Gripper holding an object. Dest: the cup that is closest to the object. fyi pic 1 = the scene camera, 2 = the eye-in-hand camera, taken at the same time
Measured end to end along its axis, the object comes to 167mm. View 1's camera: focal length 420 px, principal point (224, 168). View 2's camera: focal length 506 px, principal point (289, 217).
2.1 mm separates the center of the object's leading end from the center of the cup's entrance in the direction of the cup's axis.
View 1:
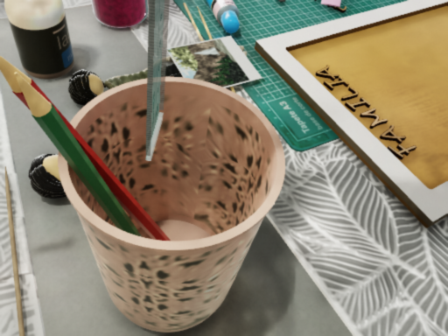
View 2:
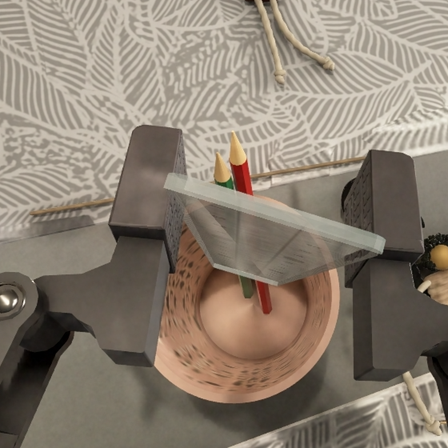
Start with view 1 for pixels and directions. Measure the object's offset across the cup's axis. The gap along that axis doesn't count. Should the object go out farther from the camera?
No
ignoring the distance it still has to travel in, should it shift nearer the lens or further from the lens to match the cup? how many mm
nearer the lens, 3.4 mm
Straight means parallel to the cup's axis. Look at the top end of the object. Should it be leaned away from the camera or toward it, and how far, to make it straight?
Toward the camera, 6 degrees
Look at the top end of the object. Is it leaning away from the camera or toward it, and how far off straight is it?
Away from the camera, 6 degrees
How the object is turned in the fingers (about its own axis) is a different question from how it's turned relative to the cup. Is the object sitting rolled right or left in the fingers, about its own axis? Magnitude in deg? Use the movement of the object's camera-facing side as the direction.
12° left
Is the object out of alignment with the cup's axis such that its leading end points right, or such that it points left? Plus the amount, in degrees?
2° left
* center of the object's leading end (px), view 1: (154, 139)
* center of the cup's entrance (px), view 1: (175, 149)
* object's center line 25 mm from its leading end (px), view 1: (156, 89)
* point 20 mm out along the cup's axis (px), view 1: (177, 114)
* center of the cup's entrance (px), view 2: (235, 293)
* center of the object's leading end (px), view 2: (245, 274)
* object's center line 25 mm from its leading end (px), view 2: (247, 271)
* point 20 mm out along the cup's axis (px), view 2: (230, 290)
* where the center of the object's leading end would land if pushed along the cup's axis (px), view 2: (246, 275)
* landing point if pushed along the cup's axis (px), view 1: (154, 142)
